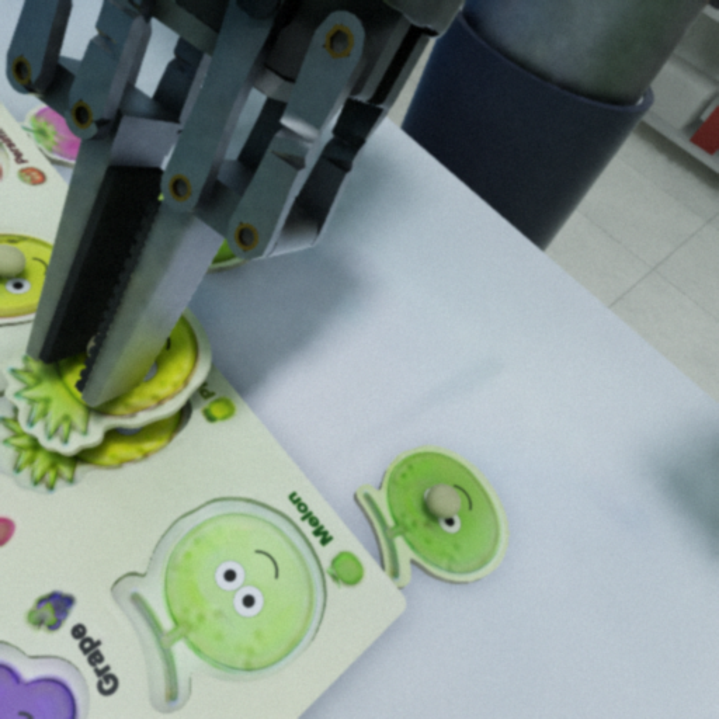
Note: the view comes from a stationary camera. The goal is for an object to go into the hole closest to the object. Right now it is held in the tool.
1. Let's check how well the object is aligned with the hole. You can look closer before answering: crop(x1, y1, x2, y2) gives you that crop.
crop(0, 220, 380, 600)
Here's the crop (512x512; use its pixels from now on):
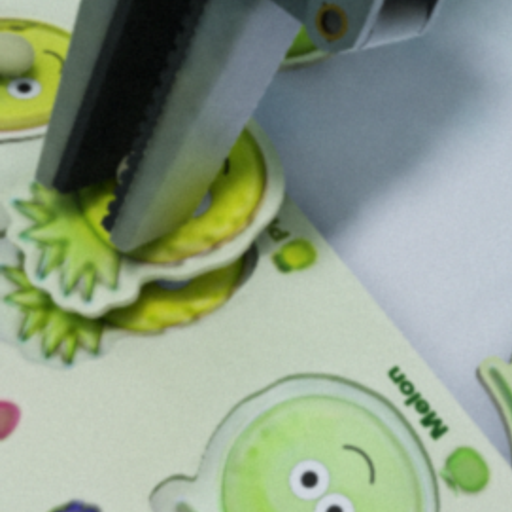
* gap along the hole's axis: 14 mm
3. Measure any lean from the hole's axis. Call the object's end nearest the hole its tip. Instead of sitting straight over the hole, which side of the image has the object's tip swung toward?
Right
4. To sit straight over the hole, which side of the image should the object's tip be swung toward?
Left
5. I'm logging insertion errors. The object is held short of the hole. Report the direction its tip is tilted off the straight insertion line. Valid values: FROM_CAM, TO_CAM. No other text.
FROM_CAM
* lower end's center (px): [151, 199]
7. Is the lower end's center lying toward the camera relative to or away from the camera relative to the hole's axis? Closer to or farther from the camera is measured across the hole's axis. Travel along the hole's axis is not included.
away
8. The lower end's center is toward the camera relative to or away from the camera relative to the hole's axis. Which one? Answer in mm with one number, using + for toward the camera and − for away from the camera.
-7
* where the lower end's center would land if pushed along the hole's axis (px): [151, 232]
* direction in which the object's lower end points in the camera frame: [-0.20, 0.46, 0.86]
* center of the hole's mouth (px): [124, 255]
